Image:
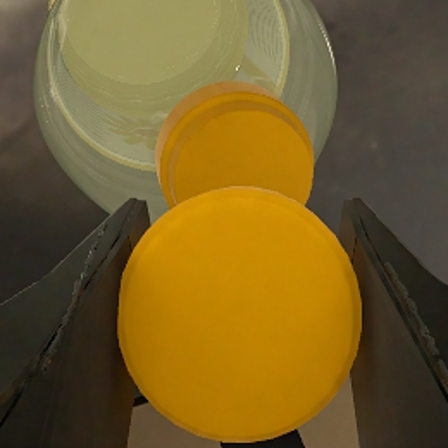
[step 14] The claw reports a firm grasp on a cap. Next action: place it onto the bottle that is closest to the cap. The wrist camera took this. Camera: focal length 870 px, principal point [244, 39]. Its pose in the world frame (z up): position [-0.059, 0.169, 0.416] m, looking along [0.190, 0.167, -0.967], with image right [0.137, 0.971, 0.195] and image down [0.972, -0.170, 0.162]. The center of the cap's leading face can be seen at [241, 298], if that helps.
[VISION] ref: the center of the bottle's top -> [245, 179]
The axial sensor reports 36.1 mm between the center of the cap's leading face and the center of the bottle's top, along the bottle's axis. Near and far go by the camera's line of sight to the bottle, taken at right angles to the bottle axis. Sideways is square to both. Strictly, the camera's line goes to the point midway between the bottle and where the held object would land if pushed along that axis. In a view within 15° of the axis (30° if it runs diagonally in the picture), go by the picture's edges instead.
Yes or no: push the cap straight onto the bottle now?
No. Tilt the cap's back end 3° to the right and 22° away from the viewer, pivoting on its leading end. Shift the cap 9.5 mm to the right and 2.0 mm toward the viewer. Then push it straight on.
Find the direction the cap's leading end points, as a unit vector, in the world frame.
[0.34, 0.17, -0.93]
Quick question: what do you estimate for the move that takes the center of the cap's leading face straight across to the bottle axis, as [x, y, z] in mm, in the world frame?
[-4.8, 8.4, 0.0]
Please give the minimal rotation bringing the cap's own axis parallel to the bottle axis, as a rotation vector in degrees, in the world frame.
[-10, 20, 0]
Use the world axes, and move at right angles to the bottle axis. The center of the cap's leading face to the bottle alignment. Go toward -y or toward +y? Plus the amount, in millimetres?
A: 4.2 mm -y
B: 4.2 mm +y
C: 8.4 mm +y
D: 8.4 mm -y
C
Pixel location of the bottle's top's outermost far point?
[275, 238]
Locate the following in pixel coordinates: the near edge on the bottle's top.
[213, 117]
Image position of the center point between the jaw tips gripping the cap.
[242, 190]
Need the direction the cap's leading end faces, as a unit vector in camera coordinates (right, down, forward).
[0.03, 0.15, 0.99]
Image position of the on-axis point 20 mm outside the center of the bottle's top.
[268, 217]
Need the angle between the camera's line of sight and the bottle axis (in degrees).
22
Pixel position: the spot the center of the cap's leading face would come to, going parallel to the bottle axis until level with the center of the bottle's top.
[205, 212]
